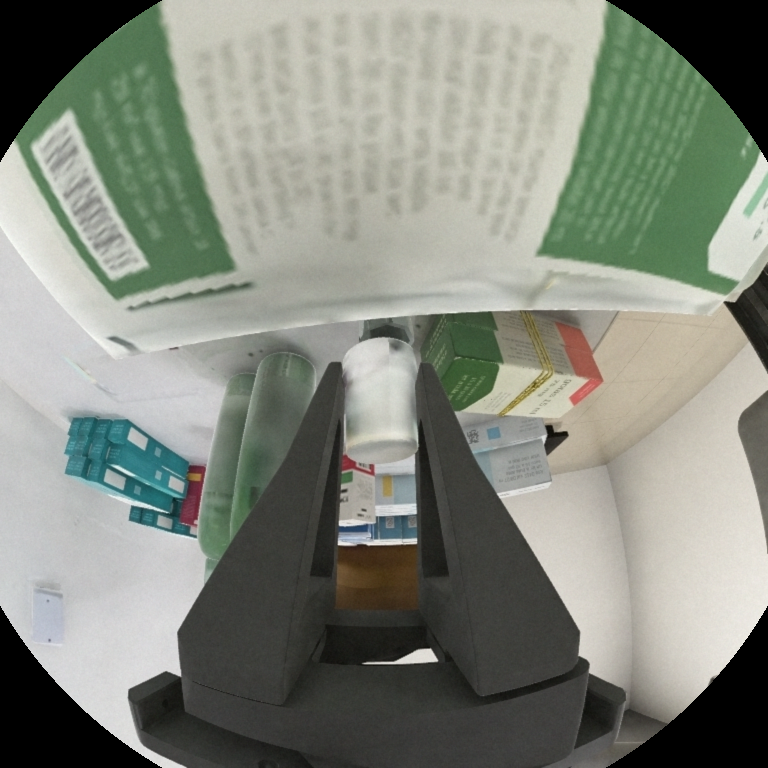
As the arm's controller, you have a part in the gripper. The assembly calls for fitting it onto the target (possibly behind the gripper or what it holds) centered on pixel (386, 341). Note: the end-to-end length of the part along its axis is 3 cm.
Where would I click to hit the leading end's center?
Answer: (378, 359)

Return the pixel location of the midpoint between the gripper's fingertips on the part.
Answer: (380, 371)

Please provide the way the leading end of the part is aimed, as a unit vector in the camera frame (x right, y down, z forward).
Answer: [-0.03, -0.83, 0.56]

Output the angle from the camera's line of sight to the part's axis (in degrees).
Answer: 51.5°

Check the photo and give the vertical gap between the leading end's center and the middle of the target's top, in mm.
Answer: 7.1 mm

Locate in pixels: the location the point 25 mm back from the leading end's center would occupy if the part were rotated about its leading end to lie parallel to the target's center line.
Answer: (380, 436)

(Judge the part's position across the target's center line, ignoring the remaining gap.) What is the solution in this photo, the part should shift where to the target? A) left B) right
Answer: B

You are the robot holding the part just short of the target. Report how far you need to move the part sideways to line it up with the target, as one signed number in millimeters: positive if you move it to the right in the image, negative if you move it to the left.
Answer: +2.7 mm
